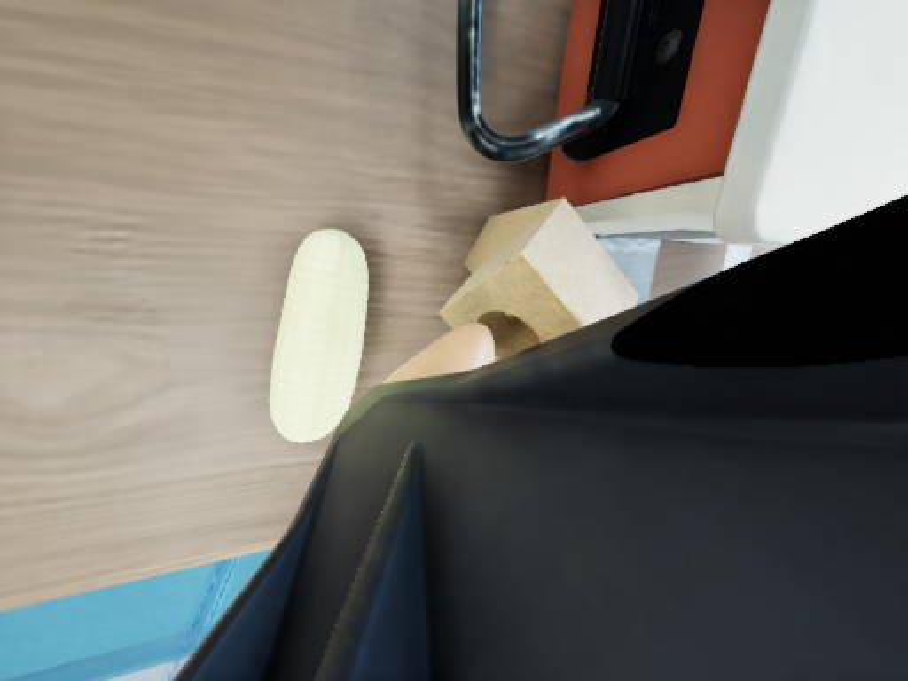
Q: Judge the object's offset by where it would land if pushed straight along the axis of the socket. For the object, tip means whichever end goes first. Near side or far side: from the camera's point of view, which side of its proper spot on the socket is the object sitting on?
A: Near side
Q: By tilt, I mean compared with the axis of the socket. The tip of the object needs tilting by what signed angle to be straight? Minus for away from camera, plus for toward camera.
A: -9.0°
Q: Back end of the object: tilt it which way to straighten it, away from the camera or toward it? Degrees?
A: Toward the camera, 9.0°
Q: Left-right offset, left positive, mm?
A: 8.4 mm
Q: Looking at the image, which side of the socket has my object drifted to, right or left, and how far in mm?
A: Left, 8.4 mm
